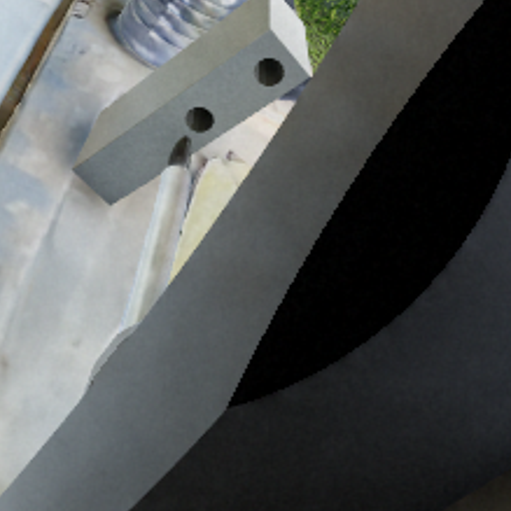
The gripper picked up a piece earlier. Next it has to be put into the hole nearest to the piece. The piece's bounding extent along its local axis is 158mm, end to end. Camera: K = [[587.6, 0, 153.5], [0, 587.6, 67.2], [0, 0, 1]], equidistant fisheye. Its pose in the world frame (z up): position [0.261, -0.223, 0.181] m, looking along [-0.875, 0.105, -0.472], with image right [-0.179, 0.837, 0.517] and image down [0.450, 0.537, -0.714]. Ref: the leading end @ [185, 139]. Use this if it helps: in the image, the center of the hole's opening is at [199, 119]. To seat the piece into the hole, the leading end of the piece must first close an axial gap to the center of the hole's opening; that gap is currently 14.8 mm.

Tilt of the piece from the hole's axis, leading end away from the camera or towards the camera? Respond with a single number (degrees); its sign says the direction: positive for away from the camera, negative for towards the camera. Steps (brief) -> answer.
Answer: Leading end at [185, 139]
50 mm back along its center line: [161, 233]
If it were straight, that would be at [162, 235]
The difference has a component of 1.3 px towards the camera
At about 2.47 px/mm, that's 1.3 / 2.47 = 0.5 mm
Its tail end leans asin(0.5 / 50) = 1° that way, so its leading end points away from the camera
So: 1

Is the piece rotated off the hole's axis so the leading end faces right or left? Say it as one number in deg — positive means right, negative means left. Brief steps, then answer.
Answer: Leading end at [185, 139]
50 mm back along its center line: [161, 233]
If it were straight, that would be at [162, 235]
The difference has a component of 1.3 px left
At about 3.49 px/mm, that's 1.3 / 3.49 = 0.4 mm
Its tail end leans asin(0.4 / 50) = 0° that way
So: 0

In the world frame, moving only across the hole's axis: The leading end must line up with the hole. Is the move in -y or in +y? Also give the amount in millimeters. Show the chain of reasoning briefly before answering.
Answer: Move right ≈ 3.2 mm, along [0.00, 0.92, 0.39]
Move away from the camera ≈ 0.1 mm, along [0.00, 0.39, -0.92]
y: 3.2 × 0.92 + 0.1 × 0.39 = 3.0 mm
So: 3.0 mm +y

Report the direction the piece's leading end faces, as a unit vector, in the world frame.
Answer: [-1.00, 0.01, -0.01]

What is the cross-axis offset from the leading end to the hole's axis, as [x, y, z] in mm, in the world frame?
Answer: [0.0, 3.0, 1.1]

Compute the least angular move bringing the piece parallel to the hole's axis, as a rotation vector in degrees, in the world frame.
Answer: [0, 0, 1]
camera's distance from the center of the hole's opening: 22.2 cm
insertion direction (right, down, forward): [0.18, -0.45, 0.88]
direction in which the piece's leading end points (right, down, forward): [0.18, -0.44, 0.88]
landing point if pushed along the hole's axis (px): [191, 117]
